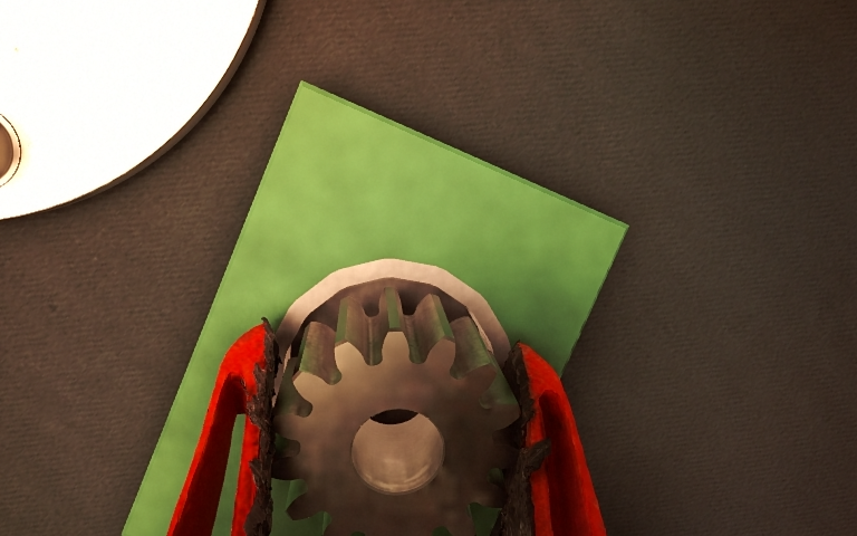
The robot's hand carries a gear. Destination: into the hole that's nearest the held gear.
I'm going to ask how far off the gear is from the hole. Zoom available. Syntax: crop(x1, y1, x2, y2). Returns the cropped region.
crop(150, 116, 570, 536)
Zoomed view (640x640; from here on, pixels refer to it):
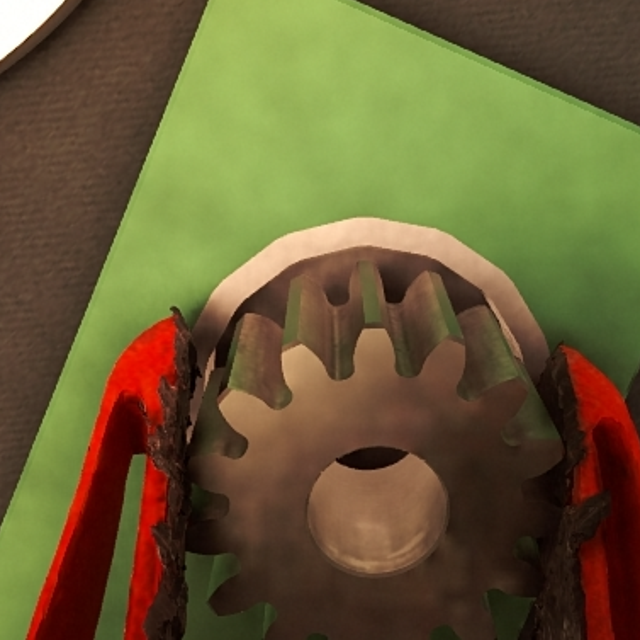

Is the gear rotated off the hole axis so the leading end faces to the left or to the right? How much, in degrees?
2° right

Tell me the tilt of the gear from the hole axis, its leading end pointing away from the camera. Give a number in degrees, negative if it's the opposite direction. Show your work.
If it were straight, the gear would be seen about 19° from end-on
It's seen about 24° from end-on
Its rear end leans 24 - 19 = 5° further from the camera, so its leading end points nearer to the camera
=> -5
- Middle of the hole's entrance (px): (367, 407)
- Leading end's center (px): (368, 416)
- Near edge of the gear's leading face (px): (341, 261)
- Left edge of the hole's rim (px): (203, 438)
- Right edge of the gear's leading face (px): (527, 388)
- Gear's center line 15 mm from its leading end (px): (373, 468)
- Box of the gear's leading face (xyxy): [205, 259, 527, 559]
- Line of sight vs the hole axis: 18°
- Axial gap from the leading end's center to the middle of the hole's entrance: 2.7 mm
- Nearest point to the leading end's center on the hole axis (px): (368, 414)
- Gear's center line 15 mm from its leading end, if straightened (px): (375, 457)
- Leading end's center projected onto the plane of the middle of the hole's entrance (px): (367, 409)
